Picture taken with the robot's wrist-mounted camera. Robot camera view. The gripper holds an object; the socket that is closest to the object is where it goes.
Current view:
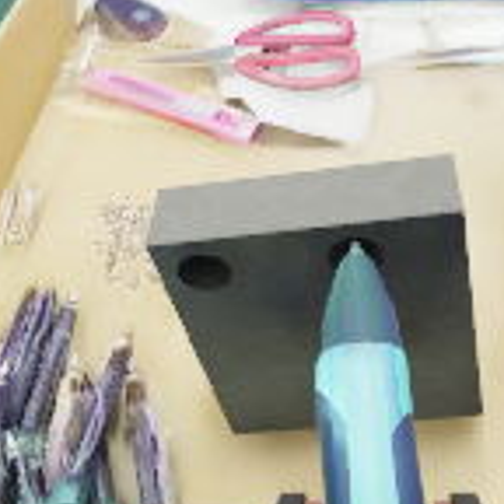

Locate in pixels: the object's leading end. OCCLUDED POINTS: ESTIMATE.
(355, 243)
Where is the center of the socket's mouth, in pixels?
(355, 257)
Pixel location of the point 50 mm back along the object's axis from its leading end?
(363, 457)
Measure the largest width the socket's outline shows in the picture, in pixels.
57 px
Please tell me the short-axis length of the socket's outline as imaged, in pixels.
37 px
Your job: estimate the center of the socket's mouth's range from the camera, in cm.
20.2 cm
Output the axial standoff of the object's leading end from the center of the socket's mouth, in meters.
0.0038 m
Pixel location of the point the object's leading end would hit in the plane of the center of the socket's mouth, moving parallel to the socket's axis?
(354, 231)
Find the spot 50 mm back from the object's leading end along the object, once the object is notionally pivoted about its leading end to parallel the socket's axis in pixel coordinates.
(364, 449)
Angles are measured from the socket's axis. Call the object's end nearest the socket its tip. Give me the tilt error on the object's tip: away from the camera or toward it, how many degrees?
Toward the camera, 4°
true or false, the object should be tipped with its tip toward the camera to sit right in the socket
false
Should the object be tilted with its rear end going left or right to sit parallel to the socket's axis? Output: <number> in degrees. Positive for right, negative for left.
0
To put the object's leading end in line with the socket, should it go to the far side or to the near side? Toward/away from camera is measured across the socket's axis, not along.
far side
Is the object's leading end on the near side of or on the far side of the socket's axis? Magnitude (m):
near side, 0.0099 m
